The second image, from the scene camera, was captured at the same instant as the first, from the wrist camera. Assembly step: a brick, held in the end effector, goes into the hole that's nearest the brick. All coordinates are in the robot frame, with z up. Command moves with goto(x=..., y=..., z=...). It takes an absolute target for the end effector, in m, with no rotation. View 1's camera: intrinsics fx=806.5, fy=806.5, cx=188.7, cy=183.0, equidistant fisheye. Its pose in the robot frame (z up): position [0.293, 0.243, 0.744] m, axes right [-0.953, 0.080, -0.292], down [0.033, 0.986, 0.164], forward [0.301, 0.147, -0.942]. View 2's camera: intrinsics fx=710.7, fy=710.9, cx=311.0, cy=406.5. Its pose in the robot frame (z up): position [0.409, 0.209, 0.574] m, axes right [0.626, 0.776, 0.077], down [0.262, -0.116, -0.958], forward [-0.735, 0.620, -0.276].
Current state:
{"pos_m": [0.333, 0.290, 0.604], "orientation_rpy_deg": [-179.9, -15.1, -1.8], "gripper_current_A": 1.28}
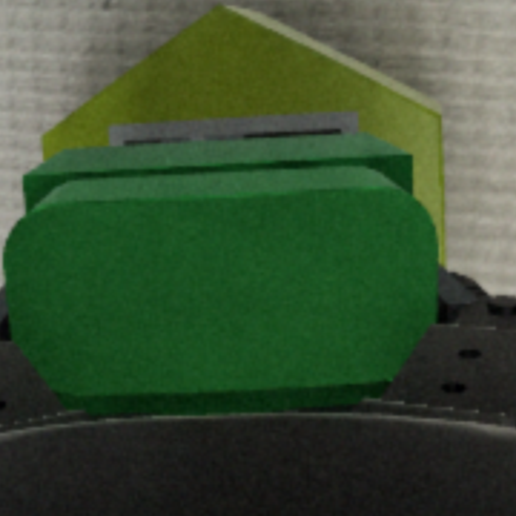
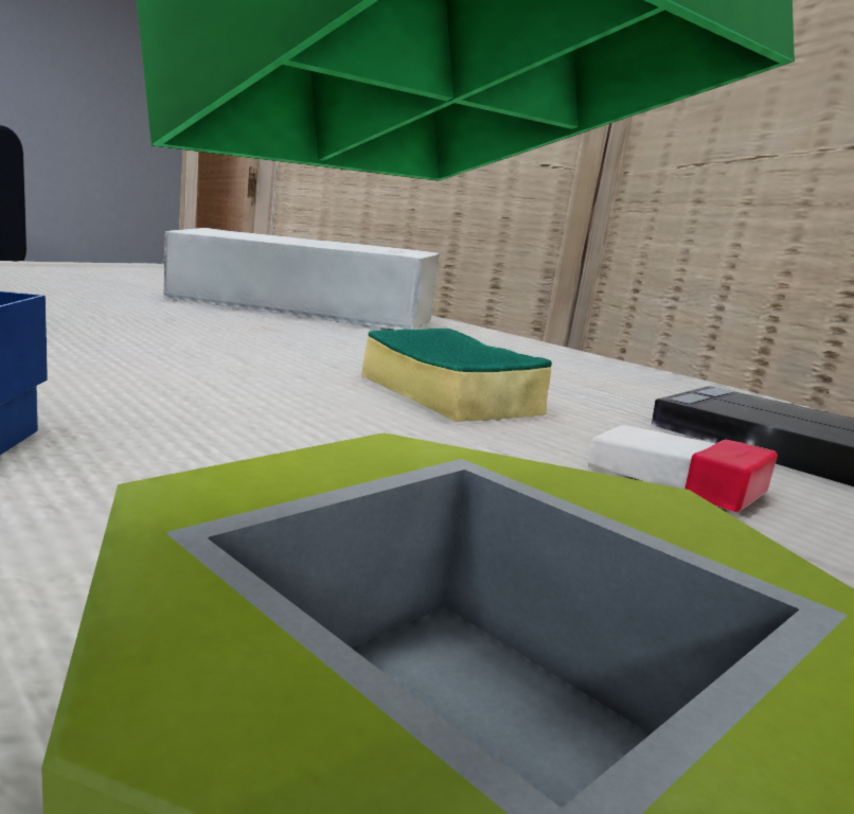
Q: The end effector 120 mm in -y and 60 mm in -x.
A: goto(x=0.273, y=0.170, z=0.604)

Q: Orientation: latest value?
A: [-179.9, -15.1, -1.8]

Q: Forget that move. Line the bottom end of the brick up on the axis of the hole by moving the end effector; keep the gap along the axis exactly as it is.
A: goto(x=0.347, y=0.297, z=0.604)
